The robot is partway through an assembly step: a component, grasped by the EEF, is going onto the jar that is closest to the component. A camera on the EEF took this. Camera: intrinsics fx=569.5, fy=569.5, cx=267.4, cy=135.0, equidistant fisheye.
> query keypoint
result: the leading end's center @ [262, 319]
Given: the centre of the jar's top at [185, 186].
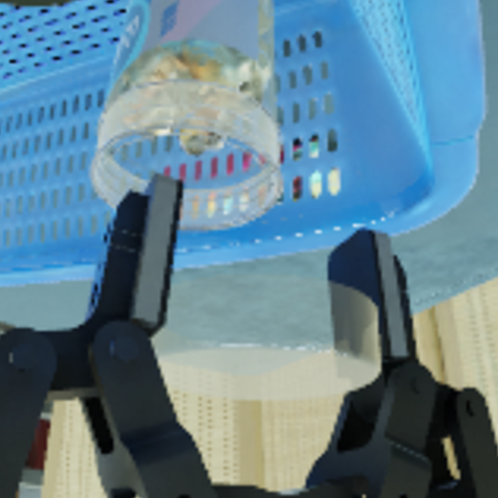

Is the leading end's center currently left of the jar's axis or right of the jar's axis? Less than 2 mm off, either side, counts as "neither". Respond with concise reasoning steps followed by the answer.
Leading end at [262, 319], jar at [185, 186]
Gap along the axis ≈ 40.4 mm
Pushed straight on, it lands at [260, 178]
Its miss has a component of 74.8 px right
Scale that way ≈ 3.6 px/mm
Offset = 74.8 / 3.6 = 20.8 mm
=> right
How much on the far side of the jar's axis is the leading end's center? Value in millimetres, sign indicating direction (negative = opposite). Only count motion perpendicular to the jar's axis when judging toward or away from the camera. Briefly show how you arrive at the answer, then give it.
Leading end at [262, 319], jar at [185, 186]
Gap along the axis ≈ 40.4 mm
Pushed straight on, it lands at [260, 178]
Its miss has a component of 11.0 px toward the camera
Scale that way ≈ 1.94 px/mm
Offset = 11.0 / 1.94 = 5.7 mm
=> -5.7
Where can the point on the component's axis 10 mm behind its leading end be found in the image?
[261, 358]
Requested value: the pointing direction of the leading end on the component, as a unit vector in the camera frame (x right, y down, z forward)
[0.02, -0.79, 0.61]
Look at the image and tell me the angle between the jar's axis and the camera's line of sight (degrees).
58
